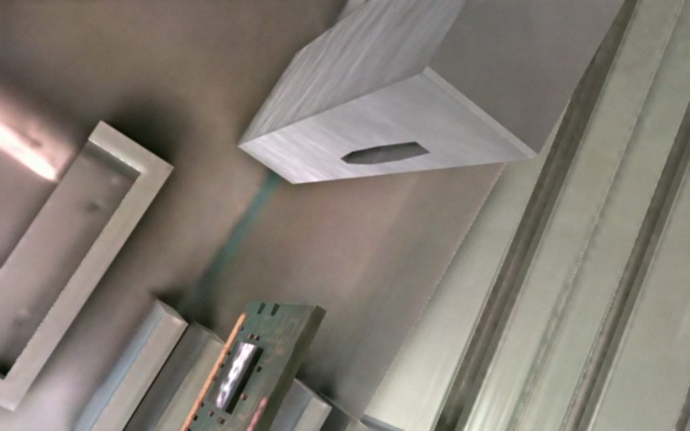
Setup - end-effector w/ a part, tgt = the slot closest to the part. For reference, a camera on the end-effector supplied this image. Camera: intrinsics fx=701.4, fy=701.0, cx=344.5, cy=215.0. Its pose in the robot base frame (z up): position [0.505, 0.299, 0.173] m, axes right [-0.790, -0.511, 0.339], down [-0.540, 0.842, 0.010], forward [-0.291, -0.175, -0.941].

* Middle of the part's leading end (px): (281, 304)
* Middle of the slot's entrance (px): (378, 155)
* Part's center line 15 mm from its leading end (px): (232, 402)
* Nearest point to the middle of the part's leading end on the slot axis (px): (285, 307)
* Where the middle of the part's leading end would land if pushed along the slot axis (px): (378, 146)
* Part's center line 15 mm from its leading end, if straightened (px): (225, 397)

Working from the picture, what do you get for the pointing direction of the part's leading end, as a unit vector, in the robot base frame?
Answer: [0.04, -0.99, -0.13]

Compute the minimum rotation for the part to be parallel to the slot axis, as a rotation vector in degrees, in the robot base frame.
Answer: [-7, 0, -2]

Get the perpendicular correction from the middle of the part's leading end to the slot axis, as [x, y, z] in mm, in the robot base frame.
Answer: [-1.8, 0.0, -3.8]

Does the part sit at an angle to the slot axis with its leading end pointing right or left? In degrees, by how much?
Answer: Left, 4 degrees

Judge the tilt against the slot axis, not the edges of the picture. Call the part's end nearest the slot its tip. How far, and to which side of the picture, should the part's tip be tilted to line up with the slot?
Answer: 4° to the right

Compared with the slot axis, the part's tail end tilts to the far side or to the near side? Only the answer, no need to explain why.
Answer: Near side

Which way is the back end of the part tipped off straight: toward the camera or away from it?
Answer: The back end is tipped toward the camera.

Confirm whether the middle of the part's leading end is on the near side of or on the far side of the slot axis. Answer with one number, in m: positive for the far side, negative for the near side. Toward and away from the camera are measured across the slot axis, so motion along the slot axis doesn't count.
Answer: -0.004
